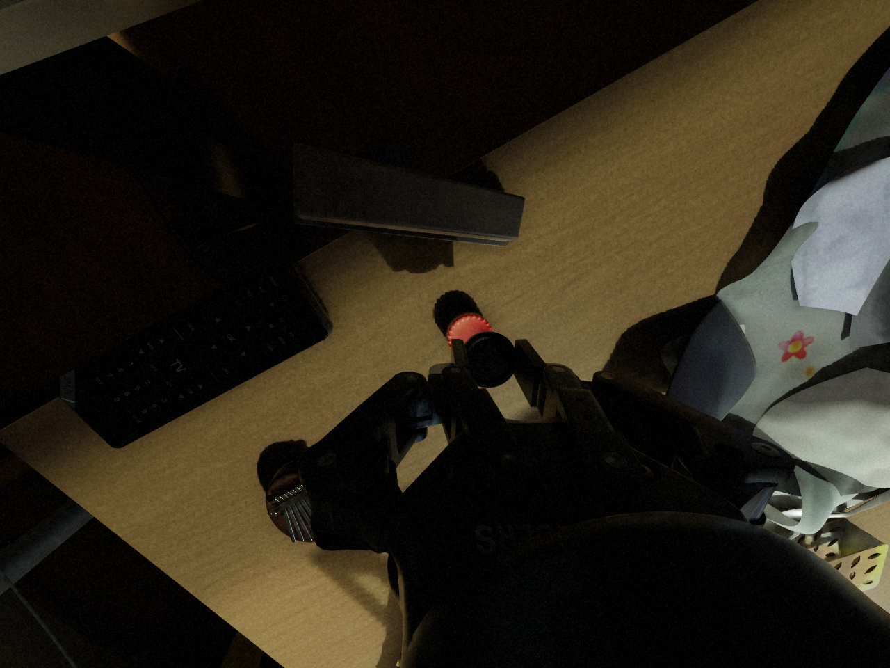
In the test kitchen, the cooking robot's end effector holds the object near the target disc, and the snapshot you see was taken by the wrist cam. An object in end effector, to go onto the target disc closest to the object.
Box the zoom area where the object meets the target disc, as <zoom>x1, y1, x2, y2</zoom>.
<zoom>420, 260, 530, 370</zoom>
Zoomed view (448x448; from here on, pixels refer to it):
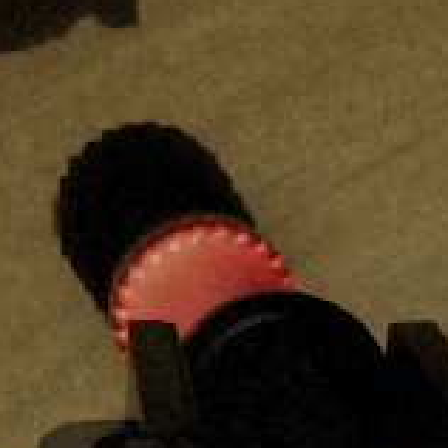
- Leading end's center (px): (273, 400)
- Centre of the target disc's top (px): (206, 314)
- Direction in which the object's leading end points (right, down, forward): [-0.04, -0.06, 1.00]
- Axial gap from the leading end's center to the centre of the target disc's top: 34 mm
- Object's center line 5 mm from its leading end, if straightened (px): (282, 413)
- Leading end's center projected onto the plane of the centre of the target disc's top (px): (226, 327)
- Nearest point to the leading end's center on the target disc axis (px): (250, 385)

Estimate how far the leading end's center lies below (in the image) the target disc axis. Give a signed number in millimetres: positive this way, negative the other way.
2

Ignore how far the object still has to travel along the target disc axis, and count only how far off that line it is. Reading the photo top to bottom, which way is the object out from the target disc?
Toward the bottom

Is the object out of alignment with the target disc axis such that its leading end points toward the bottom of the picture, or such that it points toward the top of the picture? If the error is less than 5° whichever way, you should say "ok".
Down

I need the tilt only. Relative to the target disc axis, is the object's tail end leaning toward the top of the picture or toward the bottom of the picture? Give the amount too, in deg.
Up, 13°

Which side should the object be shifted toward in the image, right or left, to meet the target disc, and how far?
Left, 3 mm
